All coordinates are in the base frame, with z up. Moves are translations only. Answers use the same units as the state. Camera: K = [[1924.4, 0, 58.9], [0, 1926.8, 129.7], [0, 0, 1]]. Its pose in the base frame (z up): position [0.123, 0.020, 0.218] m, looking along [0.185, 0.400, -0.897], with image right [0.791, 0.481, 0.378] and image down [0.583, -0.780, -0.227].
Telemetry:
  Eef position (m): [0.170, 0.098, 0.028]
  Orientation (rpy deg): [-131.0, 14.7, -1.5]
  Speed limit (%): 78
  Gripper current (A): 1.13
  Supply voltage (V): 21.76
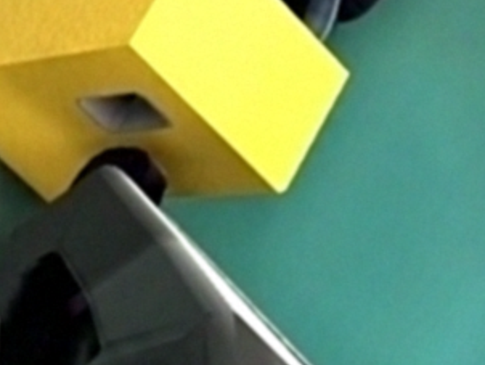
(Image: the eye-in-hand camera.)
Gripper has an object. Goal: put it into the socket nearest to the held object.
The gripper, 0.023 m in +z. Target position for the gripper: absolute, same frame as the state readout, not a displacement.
[0.170, 0.098, 0.051]
